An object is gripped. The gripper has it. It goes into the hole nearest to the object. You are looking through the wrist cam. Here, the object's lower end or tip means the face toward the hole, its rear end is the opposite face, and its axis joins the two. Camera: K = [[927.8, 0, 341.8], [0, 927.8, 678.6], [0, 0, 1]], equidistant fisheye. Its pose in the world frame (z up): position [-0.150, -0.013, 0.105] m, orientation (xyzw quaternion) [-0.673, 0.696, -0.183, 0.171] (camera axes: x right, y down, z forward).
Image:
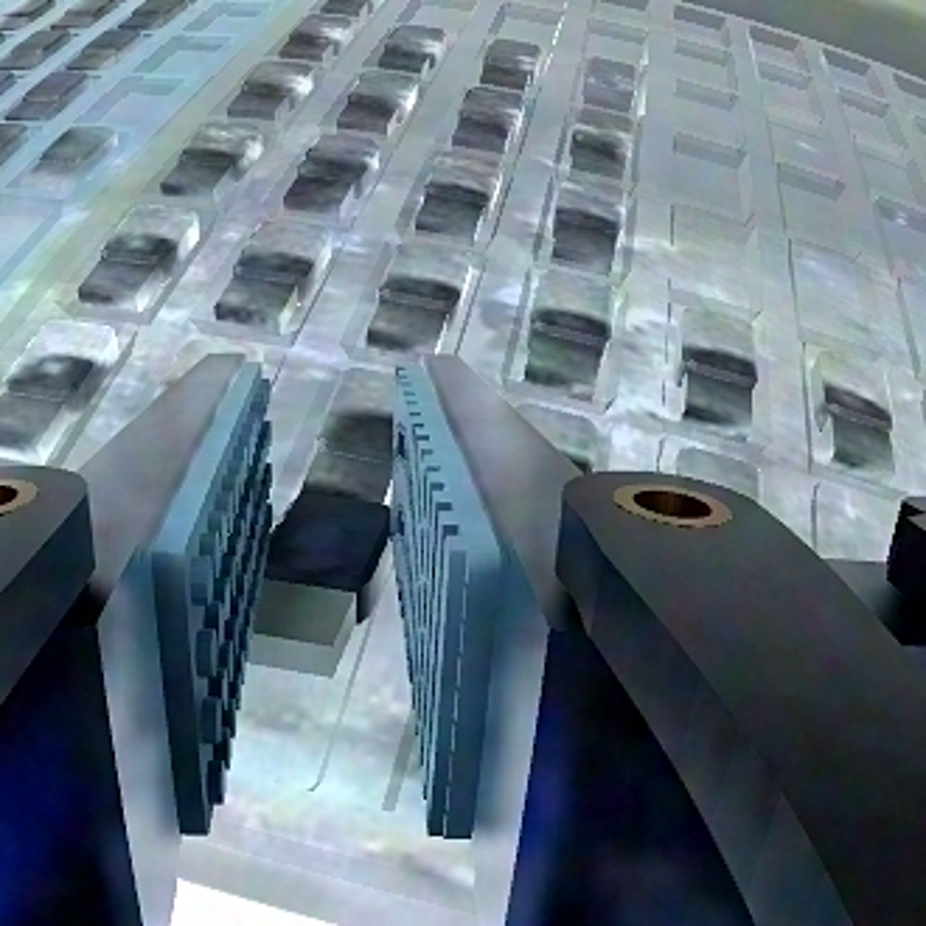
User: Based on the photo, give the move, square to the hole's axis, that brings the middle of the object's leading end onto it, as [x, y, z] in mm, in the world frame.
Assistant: [-2.3, 4.4, 0.0]
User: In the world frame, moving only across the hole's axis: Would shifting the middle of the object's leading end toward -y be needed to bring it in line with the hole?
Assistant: No
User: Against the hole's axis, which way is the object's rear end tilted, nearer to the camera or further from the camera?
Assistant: Further
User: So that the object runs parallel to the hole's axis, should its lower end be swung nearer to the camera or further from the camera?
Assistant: Further
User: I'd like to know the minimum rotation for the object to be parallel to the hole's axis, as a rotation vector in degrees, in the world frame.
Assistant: [0, -20, 0]
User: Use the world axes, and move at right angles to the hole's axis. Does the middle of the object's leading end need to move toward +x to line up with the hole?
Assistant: No
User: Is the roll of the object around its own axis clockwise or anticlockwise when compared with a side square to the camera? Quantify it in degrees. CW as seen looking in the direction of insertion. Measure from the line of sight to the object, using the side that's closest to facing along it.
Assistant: Clockwise, 17 degrees
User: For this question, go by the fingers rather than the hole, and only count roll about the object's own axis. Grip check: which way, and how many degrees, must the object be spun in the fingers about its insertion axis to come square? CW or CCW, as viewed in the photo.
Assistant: CCW 15°
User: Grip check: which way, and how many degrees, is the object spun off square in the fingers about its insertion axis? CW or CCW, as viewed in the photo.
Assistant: CW 15°
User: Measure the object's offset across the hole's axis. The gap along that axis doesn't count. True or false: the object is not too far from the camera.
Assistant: False
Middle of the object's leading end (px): [317, 602]
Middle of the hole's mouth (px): [283, 652]
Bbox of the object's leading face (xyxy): [234, 536, 395, 687]
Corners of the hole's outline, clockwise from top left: [255, 533], [391, 564], [318, 792], [165, 749]
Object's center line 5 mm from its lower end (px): [316, 569]
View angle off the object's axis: 53 degrees
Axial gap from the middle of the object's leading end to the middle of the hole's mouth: 7.7 mm
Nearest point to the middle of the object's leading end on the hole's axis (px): [281, 619]
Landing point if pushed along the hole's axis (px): [318, 636]
